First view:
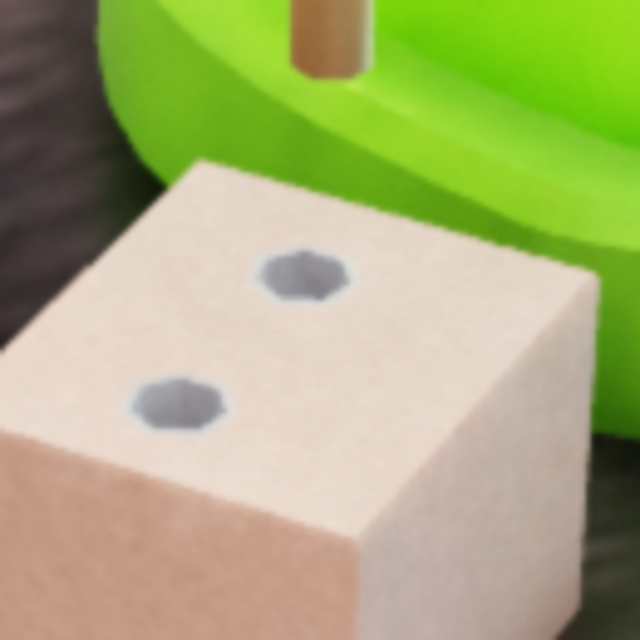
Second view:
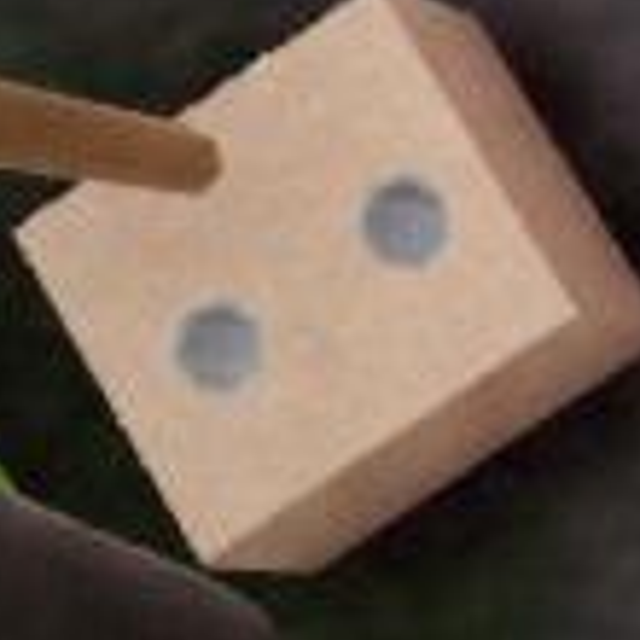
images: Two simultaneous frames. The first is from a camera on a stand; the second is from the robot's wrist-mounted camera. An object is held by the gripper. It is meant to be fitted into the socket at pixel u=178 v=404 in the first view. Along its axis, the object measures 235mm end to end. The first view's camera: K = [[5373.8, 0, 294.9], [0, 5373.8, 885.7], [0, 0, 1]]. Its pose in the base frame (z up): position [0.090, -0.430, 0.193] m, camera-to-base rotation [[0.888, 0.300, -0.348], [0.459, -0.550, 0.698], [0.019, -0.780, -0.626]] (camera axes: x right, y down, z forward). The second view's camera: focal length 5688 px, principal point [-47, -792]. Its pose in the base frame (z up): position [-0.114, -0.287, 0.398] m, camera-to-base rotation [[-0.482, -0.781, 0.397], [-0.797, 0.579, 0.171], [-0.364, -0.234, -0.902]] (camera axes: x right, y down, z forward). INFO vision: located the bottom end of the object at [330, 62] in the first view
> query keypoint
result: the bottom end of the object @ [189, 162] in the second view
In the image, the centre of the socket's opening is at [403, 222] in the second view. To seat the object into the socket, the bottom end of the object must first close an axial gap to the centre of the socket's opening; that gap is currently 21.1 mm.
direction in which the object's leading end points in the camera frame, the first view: [-0.02, 0.79, 0.61]
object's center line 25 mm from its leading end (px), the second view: [51, 135]
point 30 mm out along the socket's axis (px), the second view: [264, 187]
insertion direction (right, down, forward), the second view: [0.36, 0.23, 0.90]
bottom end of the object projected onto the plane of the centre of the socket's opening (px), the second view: [290, 188]
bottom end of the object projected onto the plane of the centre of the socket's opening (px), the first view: [322, 387]

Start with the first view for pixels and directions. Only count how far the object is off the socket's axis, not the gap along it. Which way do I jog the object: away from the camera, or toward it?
toward

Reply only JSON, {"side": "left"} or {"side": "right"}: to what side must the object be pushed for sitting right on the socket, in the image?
{"side": "left"}
